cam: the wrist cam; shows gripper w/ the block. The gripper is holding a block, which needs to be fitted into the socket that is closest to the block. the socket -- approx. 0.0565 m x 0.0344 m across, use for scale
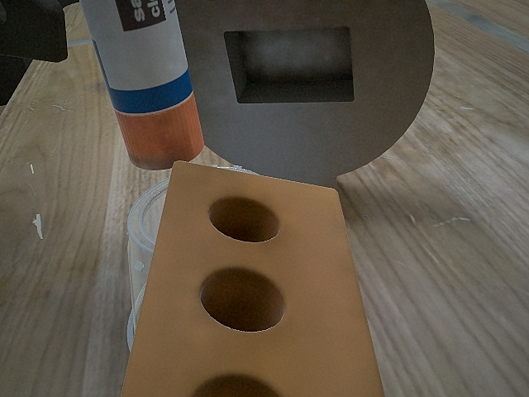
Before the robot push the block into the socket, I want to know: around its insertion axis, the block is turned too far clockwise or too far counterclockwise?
Too far clockwise
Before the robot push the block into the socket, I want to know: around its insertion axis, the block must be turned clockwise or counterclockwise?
Counterclockwise
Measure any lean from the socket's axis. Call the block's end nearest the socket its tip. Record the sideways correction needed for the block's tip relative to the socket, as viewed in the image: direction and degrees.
Right, 10°
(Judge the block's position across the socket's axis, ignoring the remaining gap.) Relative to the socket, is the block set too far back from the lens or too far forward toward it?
Too far back from the lens, 11.0 mm.
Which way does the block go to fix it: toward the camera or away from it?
Toward the camera, 11.0 mm.
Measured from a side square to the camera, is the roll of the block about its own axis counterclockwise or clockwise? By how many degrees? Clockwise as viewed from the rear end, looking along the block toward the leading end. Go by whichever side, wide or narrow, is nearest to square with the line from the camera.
11° clockwise
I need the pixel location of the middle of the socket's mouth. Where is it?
[289, 67]
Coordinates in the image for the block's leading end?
[250, 212]
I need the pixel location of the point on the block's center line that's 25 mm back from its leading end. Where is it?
[250, 268]
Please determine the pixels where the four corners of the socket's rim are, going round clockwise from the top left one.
[223, 31], [354, 25], [354, 101], [233, 103]
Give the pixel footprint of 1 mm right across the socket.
2.2
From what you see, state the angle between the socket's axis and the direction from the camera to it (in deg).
23
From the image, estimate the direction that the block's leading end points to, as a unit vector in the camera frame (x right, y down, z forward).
[-0.01, -0.60, 0.80]
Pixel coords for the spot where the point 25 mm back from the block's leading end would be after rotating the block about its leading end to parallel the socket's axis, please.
[233, 266]
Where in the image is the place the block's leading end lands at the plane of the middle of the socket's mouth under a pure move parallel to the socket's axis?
[288, 90]
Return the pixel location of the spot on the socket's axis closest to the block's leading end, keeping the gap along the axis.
[251, 182]
